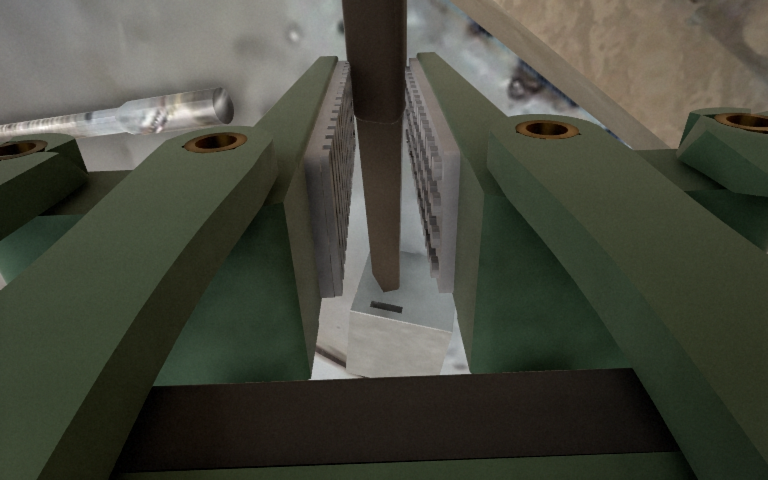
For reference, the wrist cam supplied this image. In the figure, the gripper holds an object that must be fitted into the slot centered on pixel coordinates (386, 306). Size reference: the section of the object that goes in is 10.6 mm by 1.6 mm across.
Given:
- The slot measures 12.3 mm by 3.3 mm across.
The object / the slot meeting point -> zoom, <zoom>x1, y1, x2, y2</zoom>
<zoom>320, 210, 450, 340</zoom>
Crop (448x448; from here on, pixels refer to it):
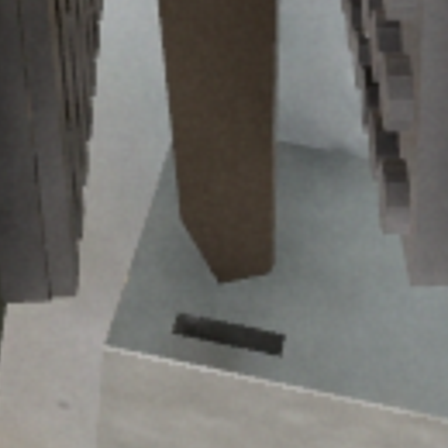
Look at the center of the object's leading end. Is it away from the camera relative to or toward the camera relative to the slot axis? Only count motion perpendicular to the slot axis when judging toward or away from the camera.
Away
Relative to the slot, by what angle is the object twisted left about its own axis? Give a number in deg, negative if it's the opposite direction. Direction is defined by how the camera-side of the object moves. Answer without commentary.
6
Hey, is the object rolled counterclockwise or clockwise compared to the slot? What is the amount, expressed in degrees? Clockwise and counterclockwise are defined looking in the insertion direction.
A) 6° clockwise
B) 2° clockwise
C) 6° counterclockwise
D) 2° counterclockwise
A
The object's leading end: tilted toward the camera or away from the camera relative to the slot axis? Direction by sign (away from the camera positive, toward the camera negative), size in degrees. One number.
5
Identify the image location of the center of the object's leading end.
[228, 280]
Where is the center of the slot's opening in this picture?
[228, 334]
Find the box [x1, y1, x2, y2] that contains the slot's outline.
[171, 311, 285, 356]
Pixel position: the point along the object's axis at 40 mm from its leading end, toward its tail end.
[216, 19]
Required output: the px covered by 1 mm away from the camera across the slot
7.0
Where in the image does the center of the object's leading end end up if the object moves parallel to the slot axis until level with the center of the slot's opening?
[225, 296]
